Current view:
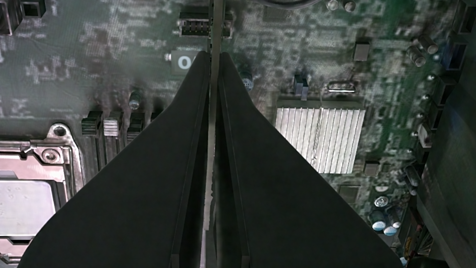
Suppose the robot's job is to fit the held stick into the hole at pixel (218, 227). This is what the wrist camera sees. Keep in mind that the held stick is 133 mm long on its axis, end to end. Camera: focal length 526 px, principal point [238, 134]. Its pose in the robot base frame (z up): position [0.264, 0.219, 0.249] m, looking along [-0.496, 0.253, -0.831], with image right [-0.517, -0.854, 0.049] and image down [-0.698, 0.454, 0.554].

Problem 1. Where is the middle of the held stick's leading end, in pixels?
[206, 191]

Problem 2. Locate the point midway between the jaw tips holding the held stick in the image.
[214, 73]

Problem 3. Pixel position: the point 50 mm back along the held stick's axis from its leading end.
[211, 98]

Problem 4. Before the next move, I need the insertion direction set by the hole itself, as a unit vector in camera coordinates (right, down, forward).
[-0.06, 0.83, 0.55]

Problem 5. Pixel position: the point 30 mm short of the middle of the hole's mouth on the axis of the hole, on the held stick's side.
[221, 163]

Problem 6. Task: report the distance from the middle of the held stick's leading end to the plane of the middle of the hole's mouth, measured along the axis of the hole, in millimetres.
16.1 mm

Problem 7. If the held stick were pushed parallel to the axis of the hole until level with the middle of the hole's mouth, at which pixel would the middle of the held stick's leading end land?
[205, 224]

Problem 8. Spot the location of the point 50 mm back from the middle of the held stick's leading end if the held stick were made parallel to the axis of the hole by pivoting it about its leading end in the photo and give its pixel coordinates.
[211, 63]

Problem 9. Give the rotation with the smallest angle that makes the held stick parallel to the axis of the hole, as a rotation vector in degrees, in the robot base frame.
[11, 16, 0]

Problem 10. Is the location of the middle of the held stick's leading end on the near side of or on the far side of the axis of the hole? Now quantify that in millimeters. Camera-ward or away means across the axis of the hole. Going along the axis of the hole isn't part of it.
far side, 1.5 mm

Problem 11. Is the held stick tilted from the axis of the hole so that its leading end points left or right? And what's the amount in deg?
left, 1°

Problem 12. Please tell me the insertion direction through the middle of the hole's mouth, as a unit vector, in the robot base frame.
[-0.82, 0.57, 0.00]

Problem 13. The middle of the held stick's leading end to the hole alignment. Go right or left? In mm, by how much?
right, 4.8 mm

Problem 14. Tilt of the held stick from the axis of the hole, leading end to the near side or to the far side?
far side

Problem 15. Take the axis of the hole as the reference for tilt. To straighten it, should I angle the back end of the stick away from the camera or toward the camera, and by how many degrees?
Away from the camera, 19 degrees
